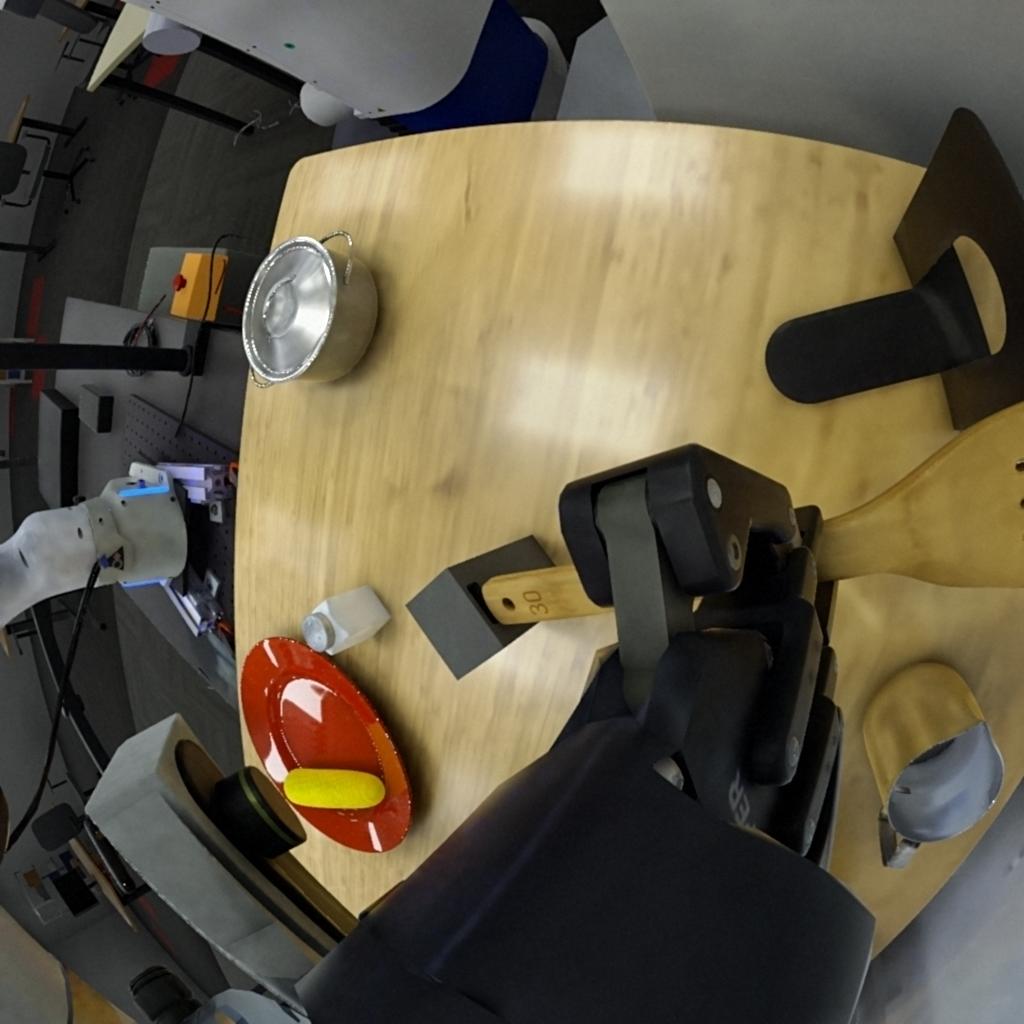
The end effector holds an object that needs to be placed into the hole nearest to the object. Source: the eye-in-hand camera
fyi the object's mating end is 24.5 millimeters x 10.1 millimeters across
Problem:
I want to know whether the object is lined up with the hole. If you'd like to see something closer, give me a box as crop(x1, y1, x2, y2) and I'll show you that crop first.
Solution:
crop(410, 470, 590, 650)
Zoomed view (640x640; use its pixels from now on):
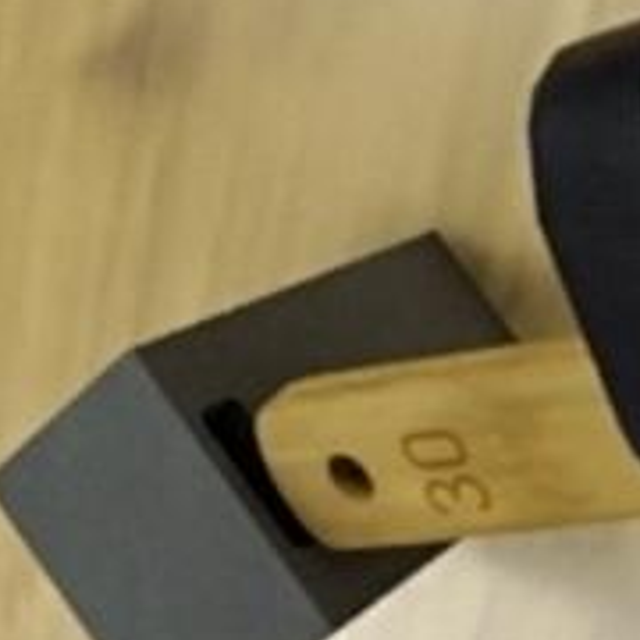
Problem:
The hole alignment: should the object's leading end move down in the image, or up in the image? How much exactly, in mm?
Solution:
up, 1.8 mm
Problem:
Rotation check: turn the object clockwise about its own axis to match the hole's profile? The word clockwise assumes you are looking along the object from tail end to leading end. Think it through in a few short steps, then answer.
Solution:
Across its leading end, its midline runs from (265, 423) to (314, 514)
Matched to the hole, that would run from (272, 418) to (307, 518)
So it's rolled about 11° counterclockwise
=> yes
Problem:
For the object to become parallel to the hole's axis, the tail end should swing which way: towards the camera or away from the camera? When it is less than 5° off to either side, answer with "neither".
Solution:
away
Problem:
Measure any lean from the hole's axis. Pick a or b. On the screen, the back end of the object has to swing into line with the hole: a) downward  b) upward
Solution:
b
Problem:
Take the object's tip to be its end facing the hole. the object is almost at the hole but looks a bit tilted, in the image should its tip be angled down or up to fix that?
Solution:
its tip should be angled down.
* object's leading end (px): (289, 469)
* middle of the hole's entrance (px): (265, 472)
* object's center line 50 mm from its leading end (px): (551, 432)
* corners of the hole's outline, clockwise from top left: (195, 412), (234, 393), (333, 531), (297, 554)
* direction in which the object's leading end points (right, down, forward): [-0.69, 0.21, 0.69]
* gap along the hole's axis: 3.8 mm
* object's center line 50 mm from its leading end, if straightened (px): (535, 271)
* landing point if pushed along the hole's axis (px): (273, 482)
